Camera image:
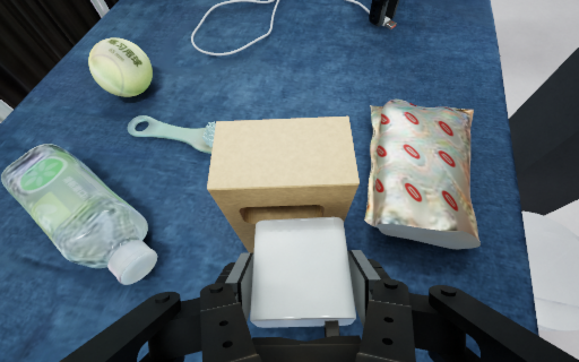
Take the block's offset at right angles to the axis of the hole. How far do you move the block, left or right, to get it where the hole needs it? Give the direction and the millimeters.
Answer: 10.2 mm left
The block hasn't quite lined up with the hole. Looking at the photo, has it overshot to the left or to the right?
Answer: It has overshot to the right.
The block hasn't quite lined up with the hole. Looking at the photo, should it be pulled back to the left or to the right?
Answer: It should be pulled back to the left.
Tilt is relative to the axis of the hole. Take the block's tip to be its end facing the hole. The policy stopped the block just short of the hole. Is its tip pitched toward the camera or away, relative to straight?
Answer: Its tip is pitched away from the camera.
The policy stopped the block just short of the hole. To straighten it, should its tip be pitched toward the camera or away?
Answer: Its tip should be pitched toward the camera.
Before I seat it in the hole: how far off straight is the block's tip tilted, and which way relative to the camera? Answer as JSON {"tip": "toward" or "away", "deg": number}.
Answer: {"tip": "away", "deg": 6}
